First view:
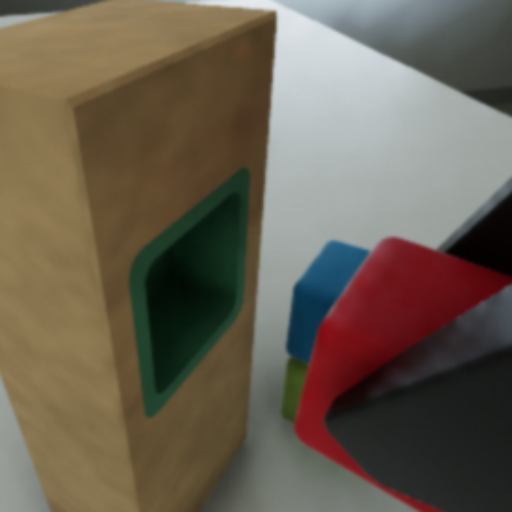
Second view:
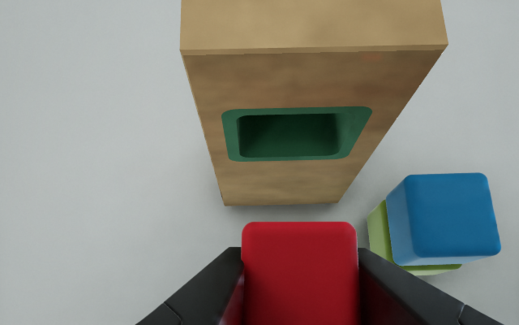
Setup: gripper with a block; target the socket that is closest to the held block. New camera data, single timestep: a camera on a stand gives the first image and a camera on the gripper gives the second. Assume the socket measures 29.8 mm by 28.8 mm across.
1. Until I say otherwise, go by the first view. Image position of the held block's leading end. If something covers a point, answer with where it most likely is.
(334, 333)
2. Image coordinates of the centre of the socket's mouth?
(199, 292)
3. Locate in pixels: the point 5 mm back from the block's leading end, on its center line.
(366, 348)
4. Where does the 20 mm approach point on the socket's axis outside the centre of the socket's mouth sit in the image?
(304, 335)
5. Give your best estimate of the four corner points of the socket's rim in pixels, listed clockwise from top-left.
(143, 268), (241, 185), (235, 308), (156, 400)
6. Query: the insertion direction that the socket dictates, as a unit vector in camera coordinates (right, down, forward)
[-0.82, -0.31, 0.47]
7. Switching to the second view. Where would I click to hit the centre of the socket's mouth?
(292, 137)
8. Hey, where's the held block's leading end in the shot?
(296, 227)
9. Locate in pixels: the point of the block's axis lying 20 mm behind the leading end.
(297, 314)
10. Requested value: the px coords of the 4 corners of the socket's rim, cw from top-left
(235, 115), (358, 112), (337, 155), (240, 157)
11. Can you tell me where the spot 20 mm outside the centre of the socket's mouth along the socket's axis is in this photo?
(296, 211)
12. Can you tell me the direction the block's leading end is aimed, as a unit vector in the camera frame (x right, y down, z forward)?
[0.00, -0.96, 0.26]
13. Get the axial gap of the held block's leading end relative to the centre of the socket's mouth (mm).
24.6 mm
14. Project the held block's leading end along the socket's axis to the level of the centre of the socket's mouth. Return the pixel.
(291, 133)
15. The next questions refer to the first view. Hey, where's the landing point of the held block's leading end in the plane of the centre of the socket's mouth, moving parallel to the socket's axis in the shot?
(197, 279)
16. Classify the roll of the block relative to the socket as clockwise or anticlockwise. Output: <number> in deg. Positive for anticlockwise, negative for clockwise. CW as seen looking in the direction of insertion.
2
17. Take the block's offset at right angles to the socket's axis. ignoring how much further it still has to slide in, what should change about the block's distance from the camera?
make it farther
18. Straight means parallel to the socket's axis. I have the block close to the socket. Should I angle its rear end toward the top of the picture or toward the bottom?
Top
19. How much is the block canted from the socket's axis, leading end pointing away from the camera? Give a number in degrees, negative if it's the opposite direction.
-1
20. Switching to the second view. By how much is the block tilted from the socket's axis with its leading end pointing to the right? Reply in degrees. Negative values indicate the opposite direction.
2
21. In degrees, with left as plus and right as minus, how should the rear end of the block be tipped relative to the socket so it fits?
-2°
